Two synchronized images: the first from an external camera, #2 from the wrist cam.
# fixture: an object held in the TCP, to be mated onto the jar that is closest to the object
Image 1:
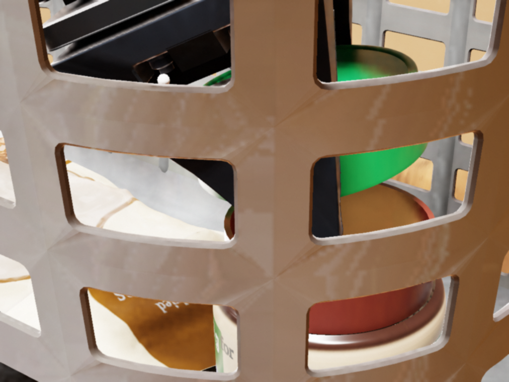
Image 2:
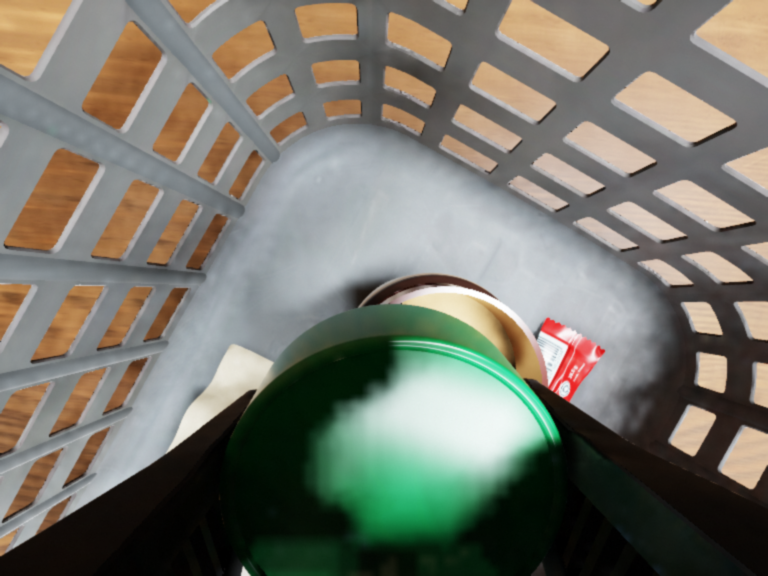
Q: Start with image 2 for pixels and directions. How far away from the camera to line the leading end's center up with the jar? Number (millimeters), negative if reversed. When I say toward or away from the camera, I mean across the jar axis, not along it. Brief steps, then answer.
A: Image 2: leading end at [390, 436], jar at [445, 390]
Image 1: leading end at [311, 152], jar at [329, 220]
Let g be the gap along the axis, d the offset away from image 2's camera, and s the offset to the right in image 2
s ≈ -17.1 mm
In image 2 it looks 2.8 mm out along the axis: 0.35 g + 0.91 d + 0.21 s = 2.8
In image 1 it looks 19.6 mm out along the axis: 0.89 g - 0.1 d - 0.45 s = 19.6
Solving: g = 13.6 mm, d = 1.8 mm
Answer: -1.8

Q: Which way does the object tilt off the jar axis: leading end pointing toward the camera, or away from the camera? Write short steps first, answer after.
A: If it were straight, the object would be seen about 25° from end-on
It's seen about 35° from end-on
Its back end leans 35 - 25 = 10° away from the camera, so its leading end points toward the camera
Answer: Toward
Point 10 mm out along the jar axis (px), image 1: [329, 188]
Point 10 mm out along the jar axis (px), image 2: [452, 403]
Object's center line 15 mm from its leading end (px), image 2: [394, 481]
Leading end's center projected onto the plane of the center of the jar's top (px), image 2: [389, 414]
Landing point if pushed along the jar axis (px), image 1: [311, 194]
